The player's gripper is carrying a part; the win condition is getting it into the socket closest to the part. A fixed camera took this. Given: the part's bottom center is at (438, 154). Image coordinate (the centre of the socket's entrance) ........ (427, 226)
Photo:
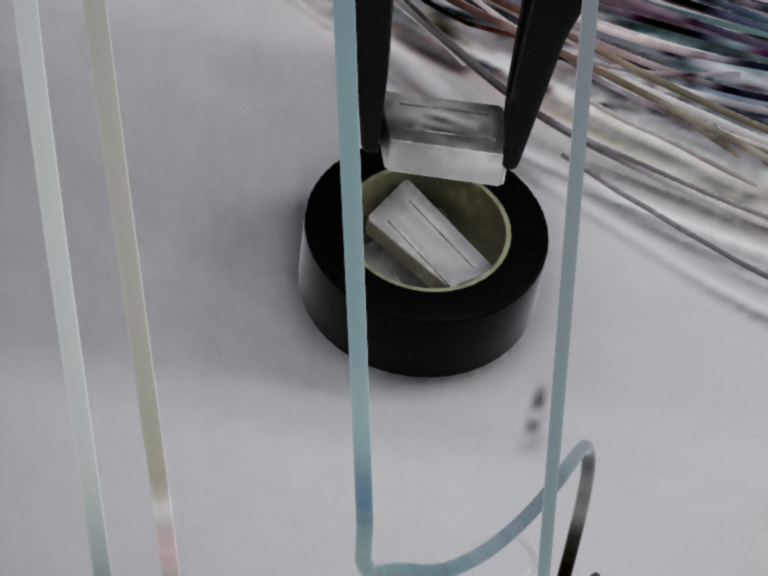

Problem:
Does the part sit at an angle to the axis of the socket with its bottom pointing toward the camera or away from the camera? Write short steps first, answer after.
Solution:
Bottom at (438, 154)
10 mm back along its center line: (444, 115)
If it were straight, that would be at (443, 122)
The difference has a component of 8.1 px away from the camera
At about 3.29 px/mm, that's 8.1 / 3.29 = 2.5 mm
Its top leans asin(2.5 / 10) = 14° that way, so its bottom points toward the camera
So: toward

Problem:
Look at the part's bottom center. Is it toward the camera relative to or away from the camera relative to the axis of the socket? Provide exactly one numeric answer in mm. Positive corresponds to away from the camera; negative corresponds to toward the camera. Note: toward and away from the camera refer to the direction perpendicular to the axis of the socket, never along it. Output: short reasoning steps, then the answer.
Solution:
Bottom at (438, 154), socket at (427, 226)
Gap along the axis ≈ 29.7 mm
Pushed straight in, it lands at (423, 242)
Its miss has a component of 16.9 px toward the camera
Scale that way ≈ 3.23 px/mm
Offset = 16.9 / 3.23 = 5.2 mm
So: -5.2

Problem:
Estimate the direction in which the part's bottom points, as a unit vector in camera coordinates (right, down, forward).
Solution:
[-0.11, 0.80, 0.59]

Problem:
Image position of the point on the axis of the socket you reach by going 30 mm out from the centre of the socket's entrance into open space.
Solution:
(442, 136)

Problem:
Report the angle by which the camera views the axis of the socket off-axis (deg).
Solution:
42°
